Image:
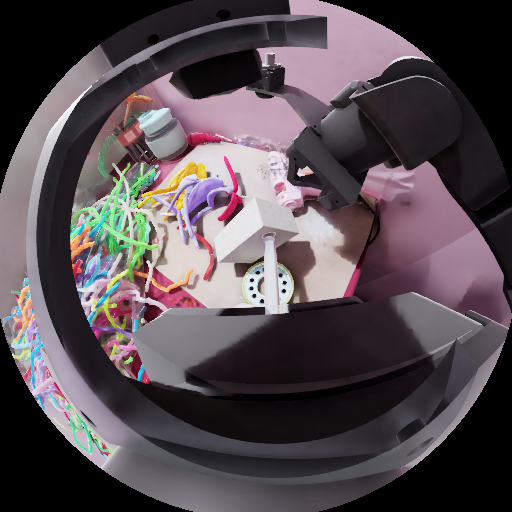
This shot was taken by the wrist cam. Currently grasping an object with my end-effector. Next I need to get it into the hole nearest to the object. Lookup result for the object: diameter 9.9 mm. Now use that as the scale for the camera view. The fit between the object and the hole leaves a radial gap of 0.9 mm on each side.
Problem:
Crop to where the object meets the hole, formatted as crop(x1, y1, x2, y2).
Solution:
crop(230, 190, 330, 290)
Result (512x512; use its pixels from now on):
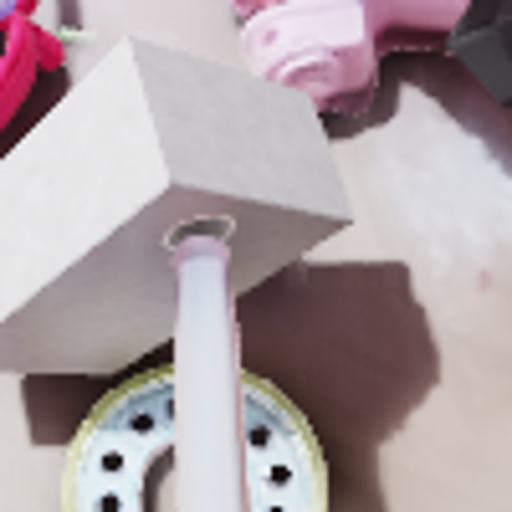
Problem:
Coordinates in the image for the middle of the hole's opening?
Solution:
(199, 233)
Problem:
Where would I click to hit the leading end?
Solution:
(201, 257)
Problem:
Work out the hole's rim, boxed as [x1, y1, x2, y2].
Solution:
[166, 217, 231, 249]
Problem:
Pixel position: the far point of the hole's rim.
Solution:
(202, 246)
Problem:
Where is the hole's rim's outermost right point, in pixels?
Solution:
(232, 224)
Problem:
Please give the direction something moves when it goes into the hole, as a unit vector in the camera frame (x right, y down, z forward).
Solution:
[-0.23, -0.92, 0.32]
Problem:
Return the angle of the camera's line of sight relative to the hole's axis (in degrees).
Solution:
66
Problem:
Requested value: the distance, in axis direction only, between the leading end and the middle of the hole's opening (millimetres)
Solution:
2.7
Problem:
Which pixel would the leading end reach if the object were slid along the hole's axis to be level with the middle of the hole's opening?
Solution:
(197, 243)
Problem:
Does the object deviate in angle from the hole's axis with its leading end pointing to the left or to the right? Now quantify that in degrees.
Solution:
8° right
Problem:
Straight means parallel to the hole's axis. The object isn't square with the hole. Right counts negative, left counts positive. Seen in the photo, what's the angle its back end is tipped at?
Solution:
8°
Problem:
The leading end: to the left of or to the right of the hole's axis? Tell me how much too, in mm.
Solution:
0.7 mm left
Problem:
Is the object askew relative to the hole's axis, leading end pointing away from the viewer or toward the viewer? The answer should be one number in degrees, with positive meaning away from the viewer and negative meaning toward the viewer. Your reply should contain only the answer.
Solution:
28
